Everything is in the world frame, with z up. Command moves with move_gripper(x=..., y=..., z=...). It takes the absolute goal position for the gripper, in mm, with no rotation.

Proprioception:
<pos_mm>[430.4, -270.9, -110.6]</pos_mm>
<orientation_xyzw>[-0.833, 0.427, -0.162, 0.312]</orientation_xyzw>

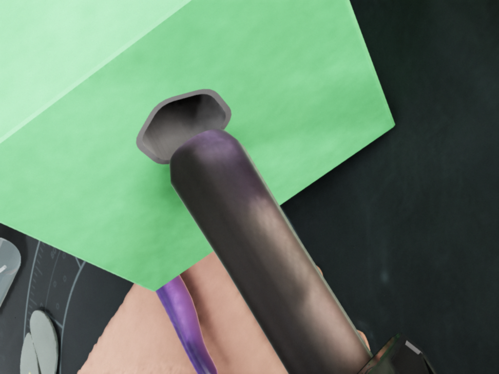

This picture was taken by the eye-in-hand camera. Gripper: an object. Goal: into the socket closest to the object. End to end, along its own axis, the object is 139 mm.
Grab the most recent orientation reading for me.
[-0.833, 0.427, -0.162, 0.312]
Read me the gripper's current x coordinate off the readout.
430.4 mm
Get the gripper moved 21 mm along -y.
move_gripper(x=430.4, y=-291.9, z=-110.6)
